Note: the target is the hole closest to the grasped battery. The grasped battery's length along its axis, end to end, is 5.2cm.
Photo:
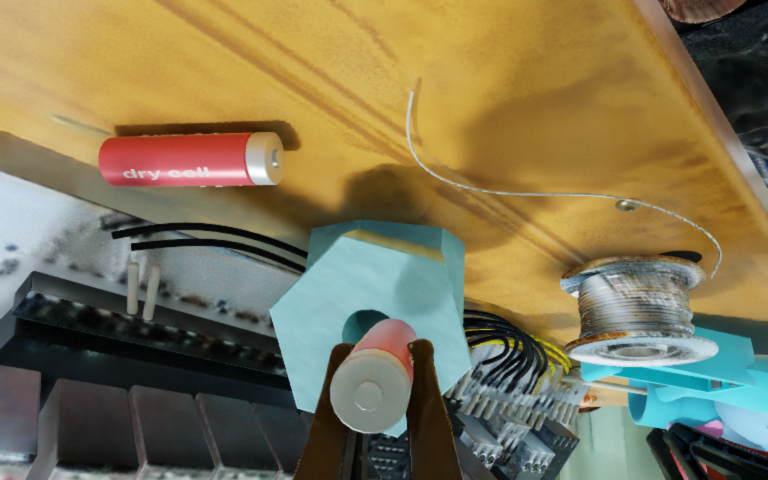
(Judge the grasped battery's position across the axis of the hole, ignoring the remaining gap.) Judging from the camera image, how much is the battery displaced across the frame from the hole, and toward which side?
6.8 mm toward the right
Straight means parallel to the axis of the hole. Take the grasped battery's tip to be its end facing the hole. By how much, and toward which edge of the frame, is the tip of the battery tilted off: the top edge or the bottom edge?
5° toward the bottom edge
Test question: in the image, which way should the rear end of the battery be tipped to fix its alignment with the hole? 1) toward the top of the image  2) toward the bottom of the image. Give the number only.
2
